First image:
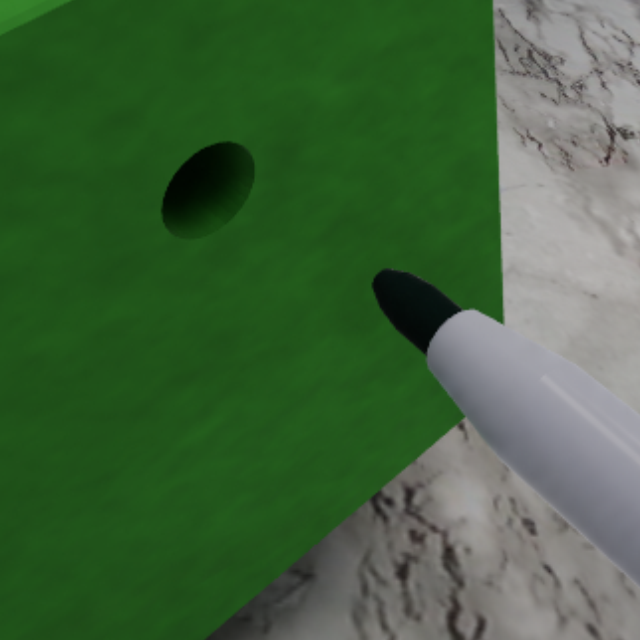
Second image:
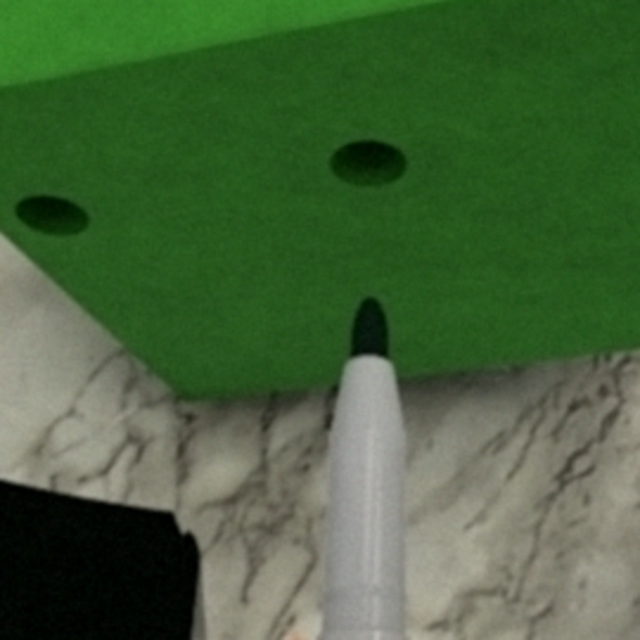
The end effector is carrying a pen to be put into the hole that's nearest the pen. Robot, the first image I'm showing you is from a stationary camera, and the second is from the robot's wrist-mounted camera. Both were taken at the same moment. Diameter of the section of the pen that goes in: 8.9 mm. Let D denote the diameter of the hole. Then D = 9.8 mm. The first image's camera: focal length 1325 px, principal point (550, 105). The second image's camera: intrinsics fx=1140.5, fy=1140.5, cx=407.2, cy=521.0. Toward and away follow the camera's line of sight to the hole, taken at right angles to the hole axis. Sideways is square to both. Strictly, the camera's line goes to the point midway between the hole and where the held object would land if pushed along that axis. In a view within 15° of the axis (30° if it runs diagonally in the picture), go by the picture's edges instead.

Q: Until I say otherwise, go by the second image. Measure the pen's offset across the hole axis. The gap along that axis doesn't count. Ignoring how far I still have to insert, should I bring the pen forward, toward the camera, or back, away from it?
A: I should bring it back.
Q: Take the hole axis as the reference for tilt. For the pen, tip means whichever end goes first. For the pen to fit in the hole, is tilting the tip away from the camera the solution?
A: Yes
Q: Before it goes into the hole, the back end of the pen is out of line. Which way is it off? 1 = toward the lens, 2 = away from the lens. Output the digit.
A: 2
